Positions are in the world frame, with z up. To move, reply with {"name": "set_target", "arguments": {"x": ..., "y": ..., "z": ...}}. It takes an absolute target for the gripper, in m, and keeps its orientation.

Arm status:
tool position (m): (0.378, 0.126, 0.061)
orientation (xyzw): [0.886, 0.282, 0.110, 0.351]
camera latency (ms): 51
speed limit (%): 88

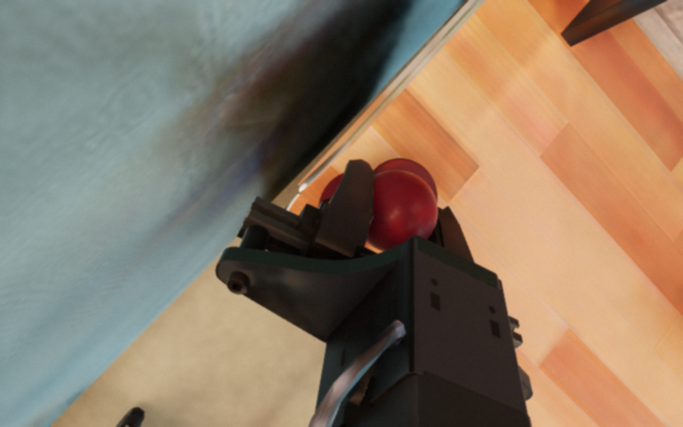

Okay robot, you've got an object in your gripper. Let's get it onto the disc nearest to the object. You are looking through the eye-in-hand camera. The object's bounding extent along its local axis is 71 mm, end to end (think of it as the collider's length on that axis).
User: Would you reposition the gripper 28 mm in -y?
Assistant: {"name": "set_target", "arguments": {"x": 0.378, "y": 0.098, "z": 0.061}}
